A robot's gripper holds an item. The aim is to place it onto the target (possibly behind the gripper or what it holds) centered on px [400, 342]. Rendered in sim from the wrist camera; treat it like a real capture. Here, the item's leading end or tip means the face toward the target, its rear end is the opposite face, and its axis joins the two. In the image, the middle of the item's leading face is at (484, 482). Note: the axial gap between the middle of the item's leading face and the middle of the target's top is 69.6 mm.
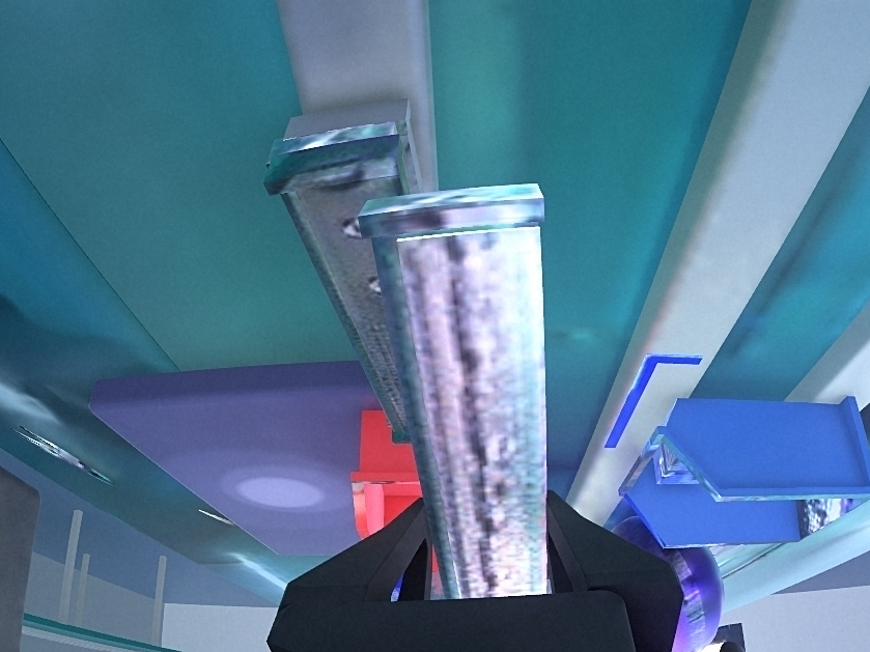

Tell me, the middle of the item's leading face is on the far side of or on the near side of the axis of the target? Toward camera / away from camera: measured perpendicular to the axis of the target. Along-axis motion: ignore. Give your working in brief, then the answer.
Leading end at (484, 482), target at (400, 342)
Gap along the axis ≈ 69.6 mm
Pushed straight on, it lands at (480, 308)
Its miss has a component of 35.7 px to the near side
Scale that way ≈ 1.51 px/mm
Offset = 35.7 / 1.51 = 23.6 mm
=> Near side
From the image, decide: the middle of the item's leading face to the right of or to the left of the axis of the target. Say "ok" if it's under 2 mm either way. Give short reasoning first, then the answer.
Leading end at (484, 482), target at (400, 342)
Gap along the axis ≈ 69.6 mm
Pushed straight on, it lands at (480, 308)
Its miss has a component of 78.4 px right
Scale that way ≈ 2.58 px/mm
Offset = 78.4 / 2.58 = 30.4 mm
=> Right
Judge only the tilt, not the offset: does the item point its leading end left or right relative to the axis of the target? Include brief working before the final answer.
Leading end at (484, 482)
10 mm back along its center line: (484, 504)
If it were straight, that would be at (485, 512)
The difference has a component of 1.2 px left
At about 3.22 px/mm, that's 1.2 / 3.22 = 0.4 mm
Its rear end leans asin(0.4 / 10) = 2° that way, so its leading end points right
=> Right
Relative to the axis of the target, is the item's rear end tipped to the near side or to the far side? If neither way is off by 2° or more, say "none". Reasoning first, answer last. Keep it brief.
If it were straight, the item would be seen about 69° from end-on
It's seen about 43° from end-on
Its rear end leans 69 - 43 = 26° to the near side, so its leading end points to the far side
=> Near side
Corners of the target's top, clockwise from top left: (293, 193), (400, 176), (462, 431), (402, 434)
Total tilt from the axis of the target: 26°
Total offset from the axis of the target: 38.5 mm
